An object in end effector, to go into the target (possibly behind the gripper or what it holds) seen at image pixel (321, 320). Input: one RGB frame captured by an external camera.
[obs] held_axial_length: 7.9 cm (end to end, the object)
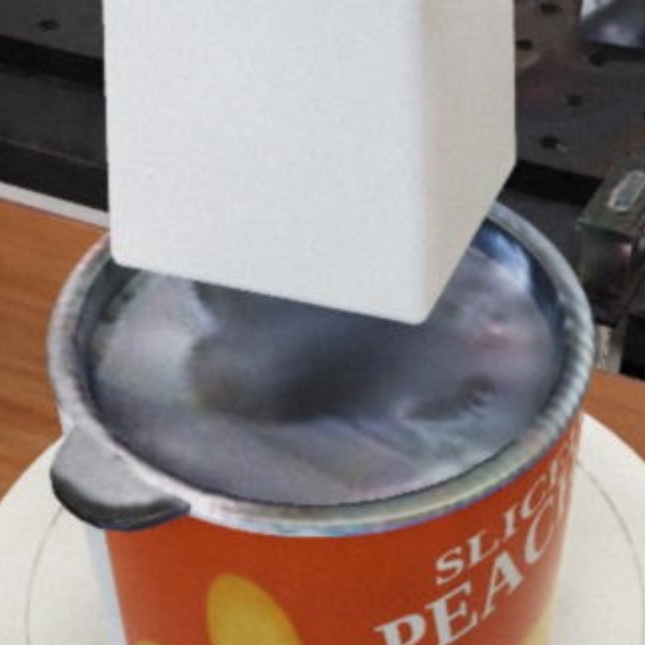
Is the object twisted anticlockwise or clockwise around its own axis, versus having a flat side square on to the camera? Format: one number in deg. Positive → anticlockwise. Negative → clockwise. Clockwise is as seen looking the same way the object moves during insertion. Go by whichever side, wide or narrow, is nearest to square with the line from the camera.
-22
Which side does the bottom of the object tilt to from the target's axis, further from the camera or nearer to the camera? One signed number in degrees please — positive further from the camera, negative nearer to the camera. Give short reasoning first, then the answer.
If it were straight, the object would be seen about 53° from end-on
It's seen about 59° from end-on
Its top leans 59 - 53 = 6° further from the camera, so its bottom points nearer to the camera
So: -6
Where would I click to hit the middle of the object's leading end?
(322, 215)
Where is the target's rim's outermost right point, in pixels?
(564, 314)
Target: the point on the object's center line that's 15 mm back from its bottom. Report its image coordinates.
(319, 90)
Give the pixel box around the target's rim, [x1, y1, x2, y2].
[76, 175, 565, 501]
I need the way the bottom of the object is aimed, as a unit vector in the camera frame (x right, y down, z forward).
[0.01, 0.76, 0.65]
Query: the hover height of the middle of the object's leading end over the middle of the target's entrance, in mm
15.2 mm
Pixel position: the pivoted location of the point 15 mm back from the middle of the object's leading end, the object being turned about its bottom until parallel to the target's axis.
(319, 99)
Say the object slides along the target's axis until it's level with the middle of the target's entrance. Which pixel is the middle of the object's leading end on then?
(324, 319)
